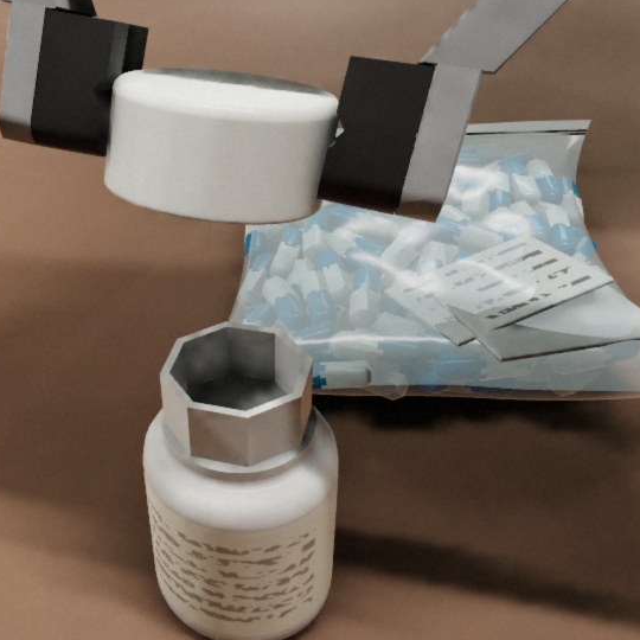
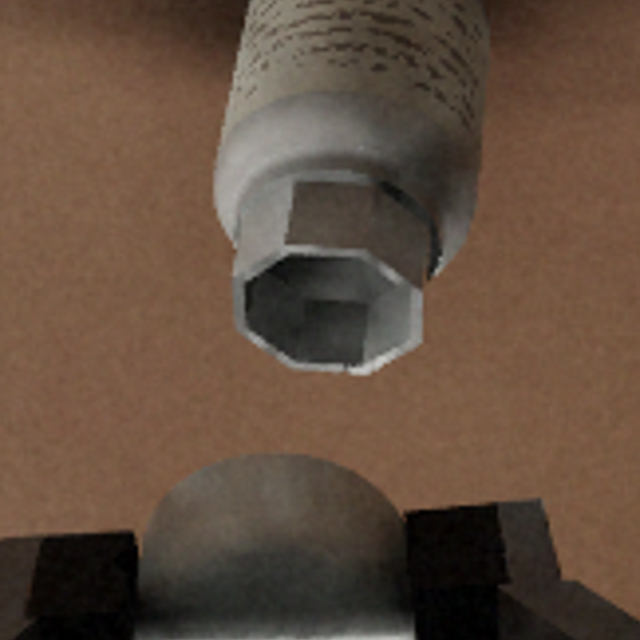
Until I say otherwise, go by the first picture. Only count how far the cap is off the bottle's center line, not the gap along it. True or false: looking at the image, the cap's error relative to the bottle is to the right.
False
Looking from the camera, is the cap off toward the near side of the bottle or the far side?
Near side
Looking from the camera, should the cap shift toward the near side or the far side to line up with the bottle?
Far side
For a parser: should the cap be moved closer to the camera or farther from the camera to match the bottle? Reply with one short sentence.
It should be moved farther from the camera.
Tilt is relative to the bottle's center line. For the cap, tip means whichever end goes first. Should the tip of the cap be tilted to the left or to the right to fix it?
The tip should be tilted to the right.
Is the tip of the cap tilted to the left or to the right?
The tip is tilted to the left.
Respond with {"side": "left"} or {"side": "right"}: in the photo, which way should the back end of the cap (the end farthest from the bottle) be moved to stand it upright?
{"side": "left"}
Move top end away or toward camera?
toward
